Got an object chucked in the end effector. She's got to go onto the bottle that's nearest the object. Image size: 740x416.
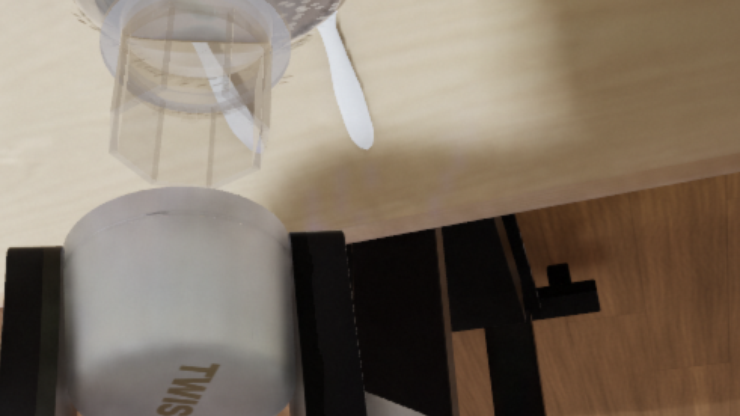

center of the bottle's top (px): (188, 141)
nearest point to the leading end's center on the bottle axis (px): (176, 276)
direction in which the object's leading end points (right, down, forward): [-0.03, -0.82, 0.58]

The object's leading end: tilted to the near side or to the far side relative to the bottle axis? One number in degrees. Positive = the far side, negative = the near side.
1

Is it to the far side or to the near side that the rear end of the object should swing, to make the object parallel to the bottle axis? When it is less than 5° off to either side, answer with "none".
none
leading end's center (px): (176, 256)
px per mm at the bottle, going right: 6.3
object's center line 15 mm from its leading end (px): (179, 350)
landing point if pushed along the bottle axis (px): (189, 119)
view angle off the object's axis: 56°

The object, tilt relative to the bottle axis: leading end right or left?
left

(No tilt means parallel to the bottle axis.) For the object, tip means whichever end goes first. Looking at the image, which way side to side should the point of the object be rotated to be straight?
Right
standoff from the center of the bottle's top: 25.4 mm

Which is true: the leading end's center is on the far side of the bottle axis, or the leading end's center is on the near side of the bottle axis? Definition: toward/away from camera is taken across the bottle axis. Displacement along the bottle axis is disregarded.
near side

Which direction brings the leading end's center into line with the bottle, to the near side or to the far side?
far side
